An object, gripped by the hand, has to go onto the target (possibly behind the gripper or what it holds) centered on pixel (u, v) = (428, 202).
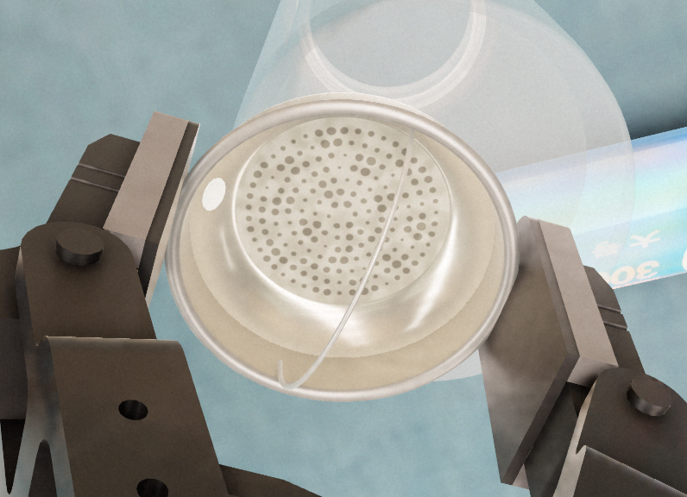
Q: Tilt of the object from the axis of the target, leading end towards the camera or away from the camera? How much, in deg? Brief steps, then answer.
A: If it were straight, the object would be seen about 20° from end-on
It's seen about 29° from end-on
Its rear end leans 29 - 20 = 9° away from the camera, so its leading end points towards the camera
Final answer: towards, 9°
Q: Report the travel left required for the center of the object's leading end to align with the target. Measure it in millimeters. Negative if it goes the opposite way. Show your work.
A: Leading end at [342, 214], target at [428, 202]
Gap along the axis ≈ 4.7 mm
Pushed straight on, it lands at [342, 204]
Its miss has a component of 85.9 px left
Scale that way ≈ 6.22 px/mm
Offset = 85.9 / 6.22 = 13.8 mm
Final answer: -13.8
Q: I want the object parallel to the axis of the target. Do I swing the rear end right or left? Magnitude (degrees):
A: right, 1°
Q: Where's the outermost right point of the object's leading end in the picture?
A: [466, 204]
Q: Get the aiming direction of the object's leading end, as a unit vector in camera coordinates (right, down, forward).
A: [0.03, -0.52, 0.85]
